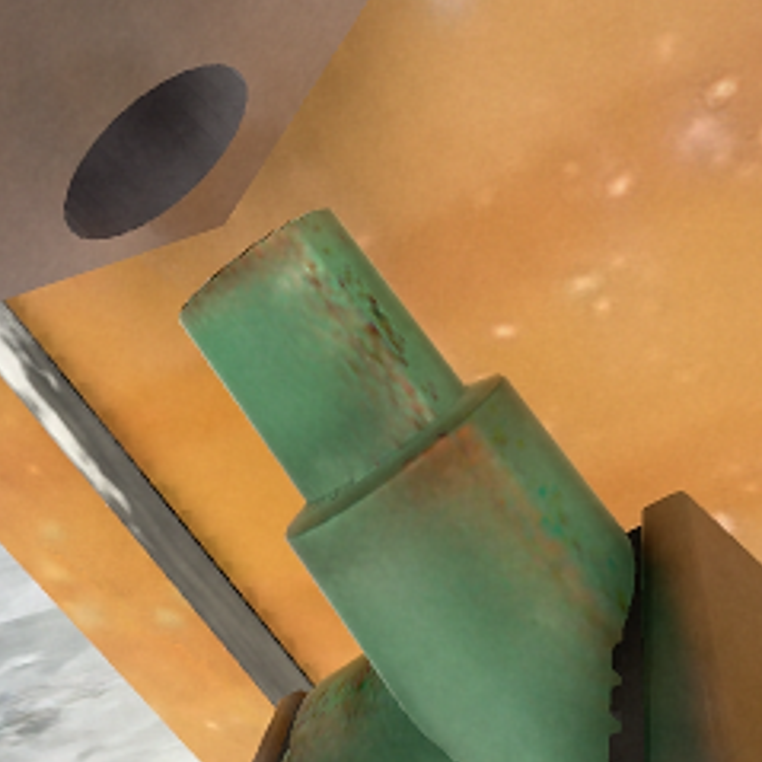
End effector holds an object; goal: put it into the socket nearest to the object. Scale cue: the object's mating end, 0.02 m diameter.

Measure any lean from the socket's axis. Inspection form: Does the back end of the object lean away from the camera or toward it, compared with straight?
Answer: The back end leans 6° away from the camera.
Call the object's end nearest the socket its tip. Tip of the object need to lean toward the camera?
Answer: No
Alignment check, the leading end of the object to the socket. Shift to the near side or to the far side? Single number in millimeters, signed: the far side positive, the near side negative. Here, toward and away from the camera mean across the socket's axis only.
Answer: -6.6
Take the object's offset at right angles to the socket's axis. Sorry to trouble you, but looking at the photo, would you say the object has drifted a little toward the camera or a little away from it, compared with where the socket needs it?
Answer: away
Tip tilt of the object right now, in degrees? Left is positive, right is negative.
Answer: -6°
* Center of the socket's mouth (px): [160, 157]
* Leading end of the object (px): [254, 263]
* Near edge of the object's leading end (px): [240, 250]
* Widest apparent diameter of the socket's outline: 230 px
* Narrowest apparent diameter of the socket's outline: 104 px
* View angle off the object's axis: 80°
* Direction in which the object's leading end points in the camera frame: [-0.59, -0.79, 0.16]
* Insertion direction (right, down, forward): [-0.66, -0.70, 0.27]
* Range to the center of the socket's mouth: 8.7 cm
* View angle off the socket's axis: 64°
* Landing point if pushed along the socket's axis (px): [175, 179]
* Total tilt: 9°
